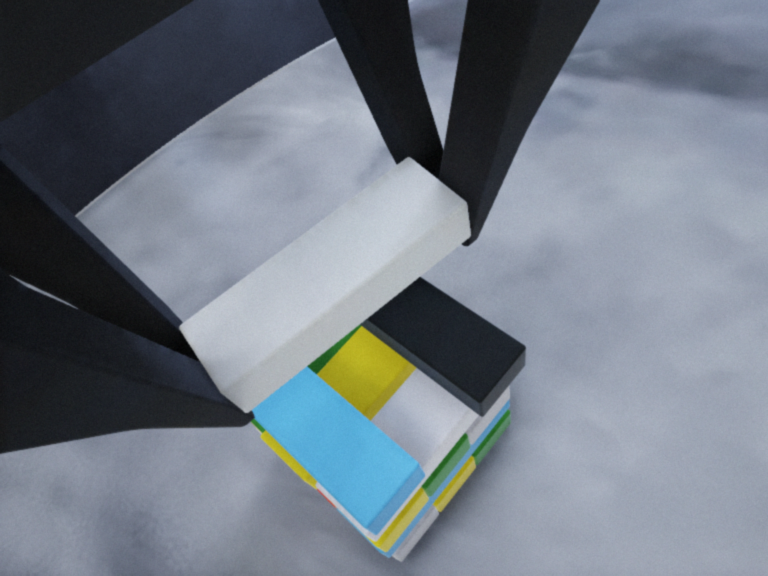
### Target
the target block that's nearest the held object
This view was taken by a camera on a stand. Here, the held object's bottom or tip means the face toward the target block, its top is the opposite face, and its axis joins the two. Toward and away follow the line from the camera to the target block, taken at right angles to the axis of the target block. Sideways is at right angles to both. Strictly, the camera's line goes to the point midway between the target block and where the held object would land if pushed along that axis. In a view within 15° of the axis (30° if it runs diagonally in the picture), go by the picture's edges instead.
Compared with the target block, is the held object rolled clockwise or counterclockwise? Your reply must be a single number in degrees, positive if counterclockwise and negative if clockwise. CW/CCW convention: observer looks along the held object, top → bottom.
-9

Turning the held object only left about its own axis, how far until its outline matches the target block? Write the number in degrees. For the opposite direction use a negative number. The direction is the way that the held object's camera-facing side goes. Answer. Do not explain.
-9

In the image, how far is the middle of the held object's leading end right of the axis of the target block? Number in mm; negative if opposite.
4.0

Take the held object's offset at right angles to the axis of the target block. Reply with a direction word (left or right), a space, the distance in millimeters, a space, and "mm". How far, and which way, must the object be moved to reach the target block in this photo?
left 4.0 mm

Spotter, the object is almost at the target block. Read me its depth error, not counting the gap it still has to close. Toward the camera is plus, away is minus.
+3.6 mm

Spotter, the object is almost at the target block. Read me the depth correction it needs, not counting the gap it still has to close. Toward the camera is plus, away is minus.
-3.6 mm

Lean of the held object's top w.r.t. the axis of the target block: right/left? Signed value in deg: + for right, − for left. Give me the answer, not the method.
0

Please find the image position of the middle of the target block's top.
(360, 369)

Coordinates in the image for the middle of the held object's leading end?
(339, 293)

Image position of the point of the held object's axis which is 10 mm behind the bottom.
(323, 264)

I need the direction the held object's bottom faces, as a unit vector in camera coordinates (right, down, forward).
[0.20, 0.51, 0.84]

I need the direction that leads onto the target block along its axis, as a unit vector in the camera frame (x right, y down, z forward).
[0.20, 0.51, 0.84]

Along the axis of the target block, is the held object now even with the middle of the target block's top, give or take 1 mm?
No

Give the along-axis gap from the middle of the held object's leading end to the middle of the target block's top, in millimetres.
38.2 mm

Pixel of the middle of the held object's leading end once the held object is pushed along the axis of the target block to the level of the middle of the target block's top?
(381, 372)

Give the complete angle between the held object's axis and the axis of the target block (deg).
0°
